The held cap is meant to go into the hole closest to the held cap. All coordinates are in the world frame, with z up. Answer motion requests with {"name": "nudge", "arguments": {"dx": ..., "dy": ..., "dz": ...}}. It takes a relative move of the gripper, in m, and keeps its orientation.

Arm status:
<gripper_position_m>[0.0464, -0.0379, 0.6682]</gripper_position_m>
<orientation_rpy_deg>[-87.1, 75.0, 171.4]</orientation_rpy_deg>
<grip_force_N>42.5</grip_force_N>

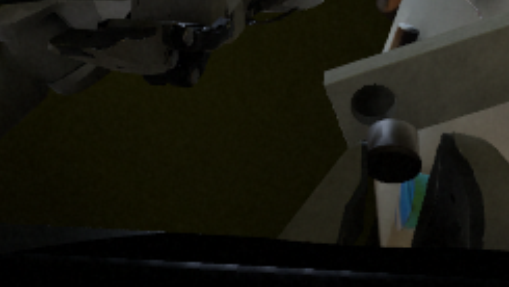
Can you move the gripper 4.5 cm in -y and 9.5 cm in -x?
{"name": "nudge", "arguments": {"dx": -0.0950, "dy": -0.0450, "dz": 0.0000}}
